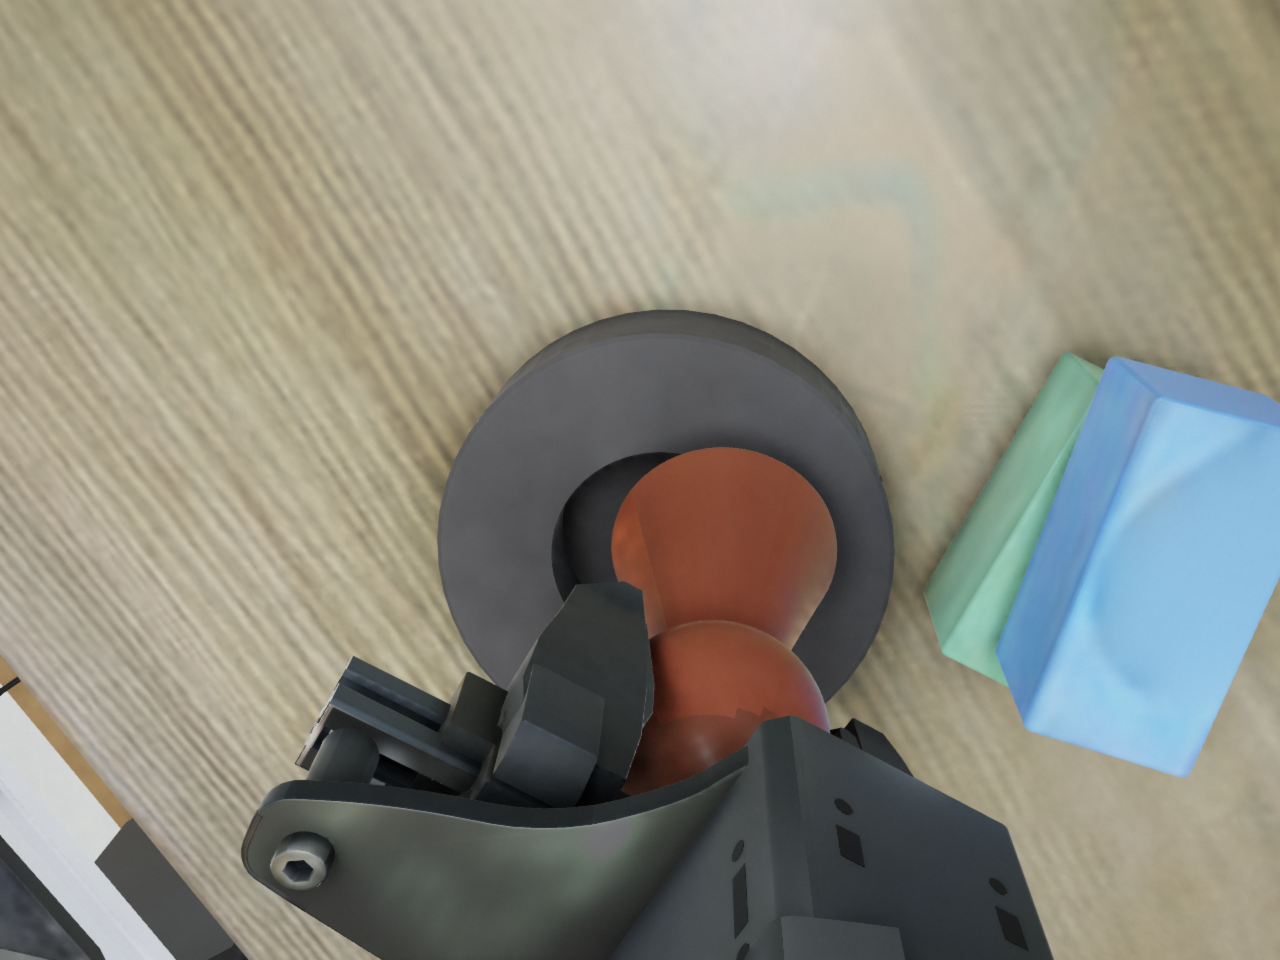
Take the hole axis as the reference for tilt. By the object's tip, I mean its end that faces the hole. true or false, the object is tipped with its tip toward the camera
true
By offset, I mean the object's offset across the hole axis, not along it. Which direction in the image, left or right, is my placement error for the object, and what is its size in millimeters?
Right, 10.9 mm
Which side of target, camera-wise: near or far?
Near.
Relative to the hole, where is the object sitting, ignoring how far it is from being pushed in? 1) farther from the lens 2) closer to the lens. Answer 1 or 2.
2
